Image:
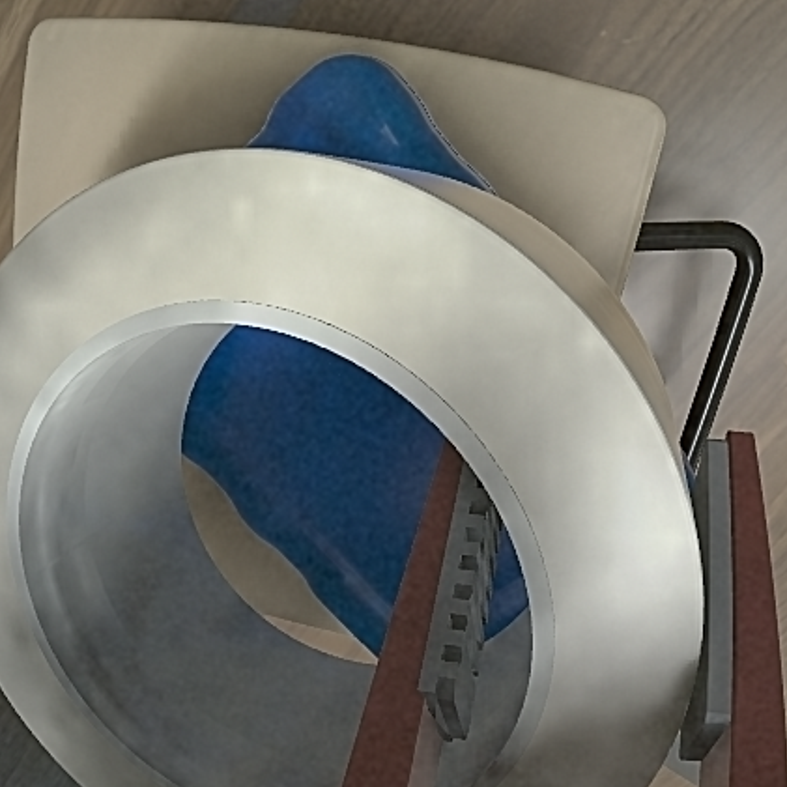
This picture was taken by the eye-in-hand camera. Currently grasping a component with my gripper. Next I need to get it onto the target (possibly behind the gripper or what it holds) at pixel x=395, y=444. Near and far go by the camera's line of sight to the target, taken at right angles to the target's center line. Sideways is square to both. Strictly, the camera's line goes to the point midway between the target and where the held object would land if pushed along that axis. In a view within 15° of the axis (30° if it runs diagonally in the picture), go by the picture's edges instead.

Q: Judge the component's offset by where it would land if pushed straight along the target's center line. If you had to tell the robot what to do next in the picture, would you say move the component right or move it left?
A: I'd say move it right.

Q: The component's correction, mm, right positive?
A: 1.8 mm

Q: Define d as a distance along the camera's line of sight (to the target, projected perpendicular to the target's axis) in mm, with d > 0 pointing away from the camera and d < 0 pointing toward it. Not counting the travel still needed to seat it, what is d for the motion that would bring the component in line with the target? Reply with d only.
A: -5.4

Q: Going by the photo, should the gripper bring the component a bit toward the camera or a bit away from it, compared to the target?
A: A bit toward the camera, 5.4 mm.

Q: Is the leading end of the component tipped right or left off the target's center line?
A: Right

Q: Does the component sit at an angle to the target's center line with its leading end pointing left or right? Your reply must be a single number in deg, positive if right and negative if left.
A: +8

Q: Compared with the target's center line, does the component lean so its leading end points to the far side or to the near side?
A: Far side

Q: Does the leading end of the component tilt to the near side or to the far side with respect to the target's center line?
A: Far side

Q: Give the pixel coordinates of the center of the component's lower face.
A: [361, 495]

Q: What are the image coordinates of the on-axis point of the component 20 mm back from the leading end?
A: [322, 538]

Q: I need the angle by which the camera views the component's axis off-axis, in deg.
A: 28

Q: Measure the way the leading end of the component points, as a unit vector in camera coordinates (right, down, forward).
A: [0.18, -0.35, 0.92]

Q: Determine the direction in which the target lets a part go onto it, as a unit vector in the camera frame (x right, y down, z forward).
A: [0.08, -0.46, 0.88]

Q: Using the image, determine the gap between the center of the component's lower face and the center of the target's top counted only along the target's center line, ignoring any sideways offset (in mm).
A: 14.3

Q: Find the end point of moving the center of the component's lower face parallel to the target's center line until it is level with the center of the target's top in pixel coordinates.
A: [377, 462]
